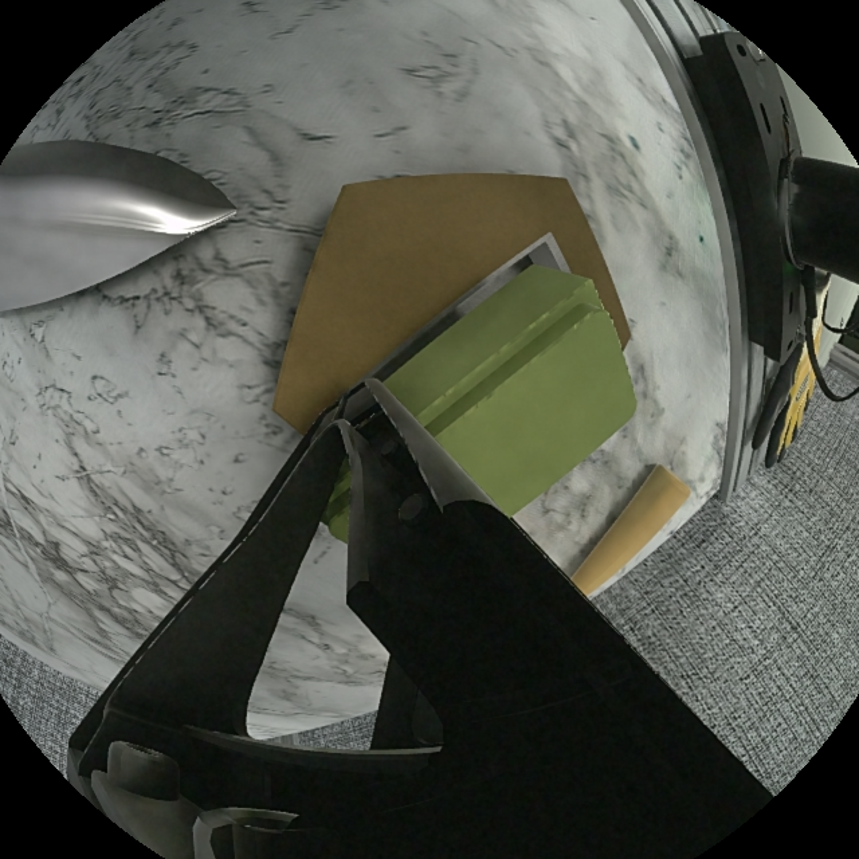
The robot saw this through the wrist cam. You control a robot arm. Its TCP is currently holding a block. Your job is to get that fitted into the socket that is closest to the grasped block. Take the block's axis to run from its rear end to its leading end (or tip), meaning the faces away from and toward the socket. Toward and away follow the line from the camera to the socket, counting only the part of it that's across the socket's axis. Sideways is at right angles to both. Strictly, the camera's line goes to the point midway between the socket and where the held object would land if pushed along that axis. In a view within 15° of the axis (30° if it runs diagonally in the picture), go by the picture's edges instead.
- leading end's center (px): (457, 405)
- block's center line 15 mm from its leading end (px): (483, 441)
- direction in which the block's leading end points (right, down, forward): [-0.27, -0.51, 0.81]
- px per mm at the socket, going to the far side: 3.3
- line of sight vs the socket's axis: 32°
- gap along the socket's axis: 14 mm
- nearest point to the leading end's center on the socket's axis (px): (506, 383)
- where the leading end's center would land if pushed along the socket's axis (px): (438, 381)

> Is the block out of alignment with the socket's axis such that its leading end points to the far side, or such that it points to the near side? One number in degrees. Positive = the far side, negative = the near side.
-1
